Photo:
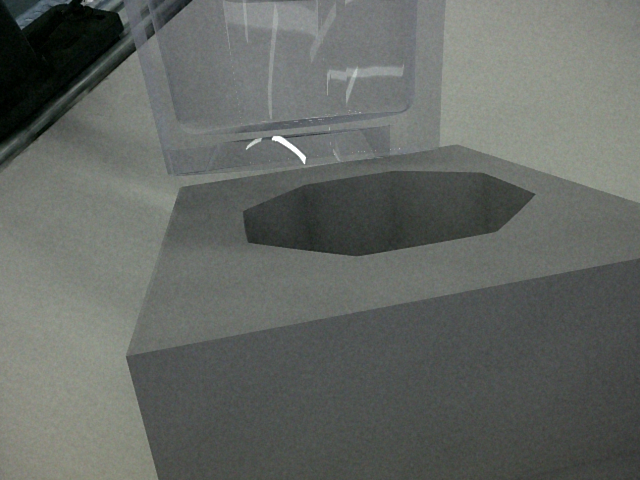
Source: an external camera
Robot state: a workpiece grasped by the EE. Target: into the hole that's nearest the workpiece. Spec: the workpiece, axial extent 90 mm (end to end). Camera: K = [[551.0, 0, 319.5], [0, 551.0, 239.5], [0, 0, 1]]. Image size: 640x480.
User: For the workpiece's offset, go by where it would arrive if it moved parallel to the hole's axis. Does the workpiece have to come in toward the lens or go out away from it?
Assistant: out
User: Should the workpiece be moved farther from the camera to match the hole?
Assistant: Yes
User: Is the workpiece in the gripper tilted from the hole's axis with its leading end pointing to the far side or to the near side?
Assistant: near side
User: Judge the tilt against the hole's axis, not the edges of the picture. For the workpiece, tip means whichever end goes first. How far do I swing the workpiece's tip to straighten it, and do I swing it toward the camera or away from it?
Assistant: 8.8°, away from the camera
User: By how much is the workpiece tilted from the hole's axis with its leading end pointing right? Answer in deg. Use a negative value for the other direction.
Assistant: -1.0
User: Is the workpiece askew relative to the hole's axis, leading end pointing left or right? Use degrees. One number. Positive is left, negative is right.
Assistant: 1.0
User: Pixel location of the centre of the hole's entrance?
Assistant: (379, 203)
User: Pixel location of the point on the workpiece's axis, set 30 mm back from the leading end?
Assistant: (288, 33)
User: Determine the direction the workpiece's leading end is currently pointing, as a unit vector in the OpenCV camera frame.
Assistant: [0.10, 0.98, 0.17]
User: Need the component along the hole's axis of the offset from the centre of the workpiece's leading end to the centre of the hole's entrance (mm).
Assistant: 14.2 mm
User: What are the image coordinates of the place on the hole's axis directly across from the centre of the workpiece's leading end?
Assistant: (375, 149)
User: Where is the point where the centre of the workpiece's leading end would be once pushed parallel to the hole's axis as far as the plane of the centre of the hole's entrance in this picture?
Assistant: (309, 217)
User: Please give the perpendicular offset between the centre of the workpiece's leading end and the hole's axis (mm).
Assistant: 19.3 mm
